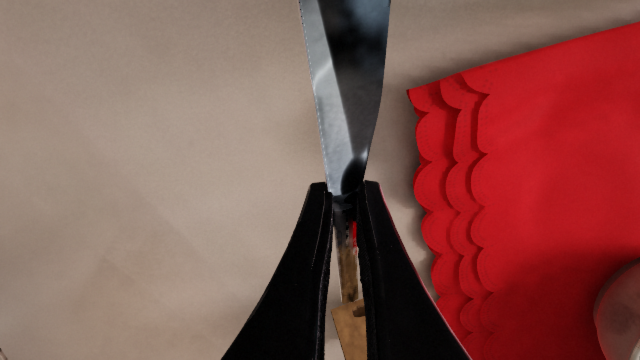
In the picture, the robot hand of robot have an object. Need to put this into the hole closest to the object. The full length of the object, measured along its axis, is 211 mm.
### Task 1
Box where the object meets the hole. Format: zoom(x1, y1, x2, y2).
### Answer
zoom(290, 240, 390, 340)
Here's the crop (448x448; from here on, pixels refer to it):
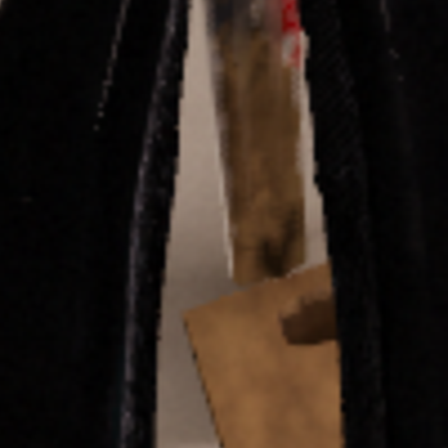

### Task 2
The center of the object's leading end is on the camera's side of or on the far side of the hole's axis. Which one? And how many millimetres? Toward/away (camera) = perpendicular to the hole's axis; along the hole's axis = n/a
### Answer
Far side, 5 mm

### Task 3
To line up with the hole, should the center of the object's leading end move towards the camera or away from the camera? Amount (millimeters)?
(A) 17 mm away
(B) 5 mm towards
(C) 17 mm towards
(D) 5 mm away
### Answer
B

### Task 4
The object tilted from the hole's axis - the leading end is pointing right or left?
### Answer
Left

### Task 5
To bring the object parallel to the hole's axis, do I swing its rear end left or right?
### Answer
Left

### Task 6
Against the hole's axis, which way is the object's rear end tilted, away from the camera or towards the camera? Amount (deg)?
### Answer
Towards, 8 deg

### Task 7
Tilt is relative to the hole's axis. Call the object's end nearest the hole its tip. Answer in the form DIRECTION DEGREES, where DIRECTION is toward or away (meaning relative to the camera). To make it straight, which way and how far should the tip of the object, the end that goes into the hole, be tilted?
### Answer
toward 8

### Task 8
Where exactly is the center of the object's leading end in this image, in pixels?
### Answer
x=268, y=268

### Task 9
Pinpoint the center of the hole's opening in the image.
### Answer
x=328, y=312

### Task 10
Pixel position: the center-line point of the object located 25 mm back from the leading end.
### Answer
x=265, y=208

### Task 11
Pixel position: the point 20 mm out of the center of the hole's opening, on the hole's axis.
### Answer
x=321, y=250

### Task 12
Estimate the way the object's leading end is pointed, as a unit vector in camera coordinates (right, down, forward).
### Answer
[0.09, 0.63, 0.77]

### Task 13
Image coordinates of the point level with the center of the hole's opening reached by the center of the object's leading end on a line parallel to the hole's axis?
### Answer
x=271, y=284
